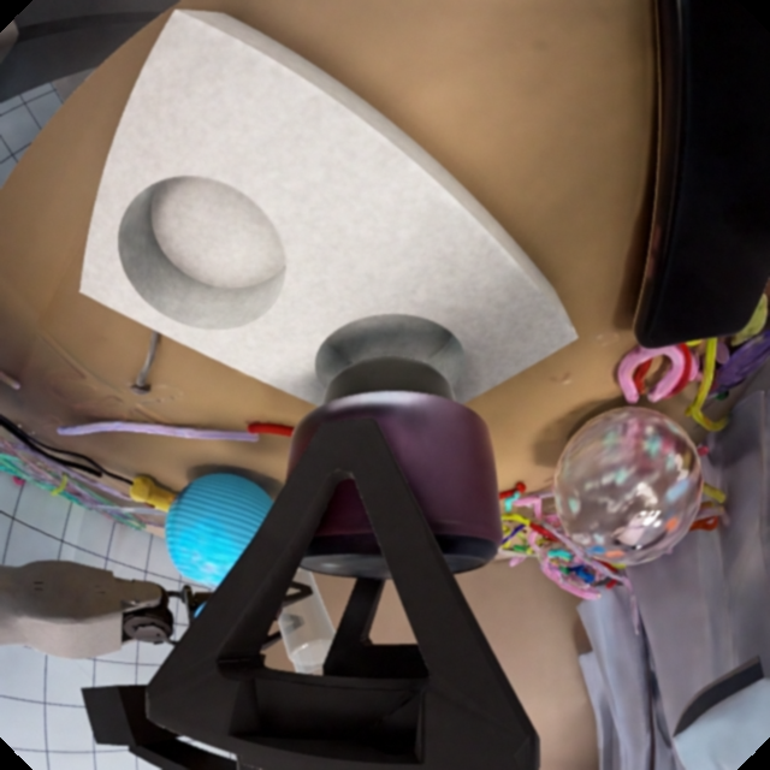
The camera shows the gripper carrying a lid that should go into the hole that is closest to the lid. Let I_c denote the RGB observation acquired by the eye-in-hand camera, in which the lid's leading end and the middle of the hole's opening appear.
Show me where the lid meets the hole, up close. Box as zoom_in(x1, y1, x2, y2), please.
zoom_in(260, 240, 530, 510)
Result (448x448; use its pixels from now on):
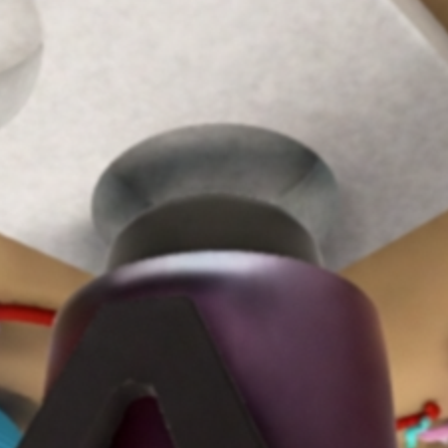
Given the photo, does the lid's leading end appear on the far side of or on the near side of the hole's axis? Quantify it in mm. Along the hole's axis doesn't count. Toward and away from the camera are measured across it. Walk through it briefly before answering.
Leading end at (213, 254), hole at (215, 216)
Gap along the axis ≈ 3.1 mm
Pushed straight in, it lands at (212, 244)
Its miss has a component of 27.6 px to the far side
Scale that way ≈ 2.7 px/mm
Offset = 27.6 / 2.7 = 10.2 mm
So: Far side, 10.2 mm
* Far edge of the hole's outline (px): (217, 284)
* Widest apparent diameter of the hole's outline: 249 px
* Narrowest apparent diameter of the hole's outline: 160 px
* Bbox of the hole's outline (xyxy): [90, 123, 339, 283]
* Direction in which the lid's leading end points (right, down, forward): [0.00, -0.80, 0.59]
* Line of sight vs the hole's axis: 51 deg
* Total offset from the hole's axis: 10.2 mm
